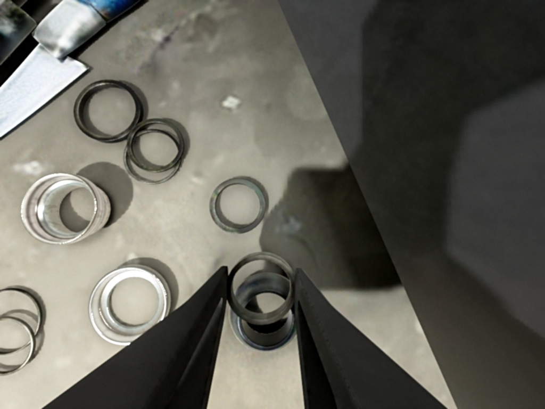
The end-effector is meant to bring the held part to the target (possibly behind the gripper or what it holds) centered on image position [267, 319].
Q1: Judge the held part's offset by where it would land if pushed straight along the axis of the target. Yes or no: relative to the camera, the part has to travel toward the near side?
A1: No

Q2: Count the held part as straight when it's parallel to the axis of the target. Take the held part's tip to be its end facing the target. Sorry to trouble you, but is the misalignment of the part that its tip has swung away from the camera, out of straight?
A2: No

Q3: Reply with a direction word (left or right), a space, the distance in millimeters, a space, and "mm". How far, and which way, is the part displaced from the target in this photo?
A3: left 2.2 mm

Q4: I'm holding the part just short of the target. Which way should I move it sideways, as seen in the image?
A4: Right.
